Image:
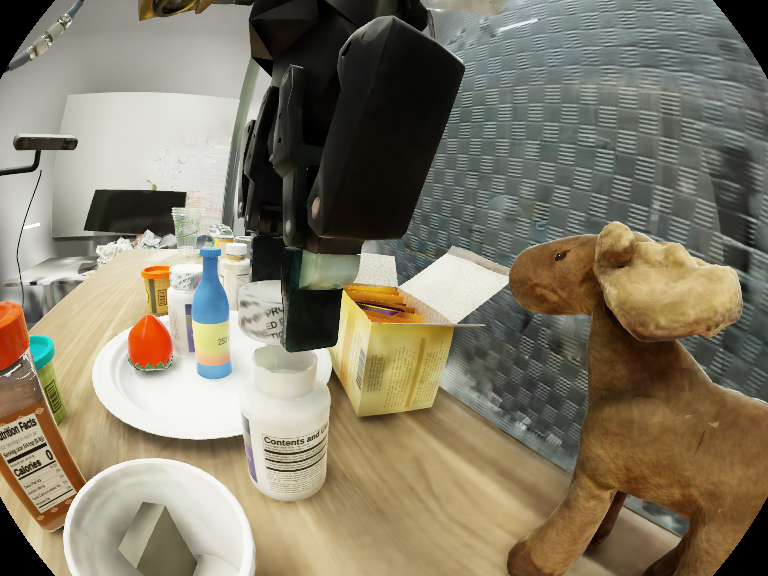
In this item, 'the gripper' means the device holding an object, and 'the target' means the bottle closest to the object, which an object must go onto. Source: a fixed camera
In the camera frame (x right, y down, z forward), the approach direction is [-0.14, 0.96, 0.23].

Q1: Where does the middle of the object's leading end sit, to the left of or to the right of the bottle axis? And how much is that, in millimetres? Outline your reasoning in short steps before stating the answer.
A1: Lower end at (281, 327), bottle at (284, 356)
Gap along the axis ≈ 14.8 mm
Pushed straight on, it lands at (280, 357)
Its miss has a component of 4.1 px to the left
Scale that way ≈ 2.15 px/mm
Offset = 4.1 / 2.15 = 1.9 mm
=> Left, 1.9 mm
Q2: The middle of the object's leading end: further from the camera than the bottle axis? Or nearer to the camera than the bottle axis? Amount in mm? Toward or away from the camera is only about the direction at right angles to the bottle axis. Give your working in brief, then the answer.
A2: Lower end at (281, 327), bottle at (284, 356)
Gap along the axis ≈ 14.8 mm
Pushed straight on, it lands at (280, 357)
Its miss has a component of 1.1 px nearer to the camera
Scale that way ≈ 1.03 px/mm
Offset = 1.1 / 1.03 = 1.1 mm
=> Nearer, 1.1 mm
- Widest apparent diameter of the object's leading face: 86 px
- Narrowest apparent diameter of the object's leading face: 34 px
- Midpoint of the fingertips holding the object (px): (285, 329)
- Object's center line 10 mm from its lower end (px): (282, 306)
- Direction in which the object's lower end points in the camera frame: [-0.14, 0.97, 0.22]
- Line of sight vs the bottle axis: 62°
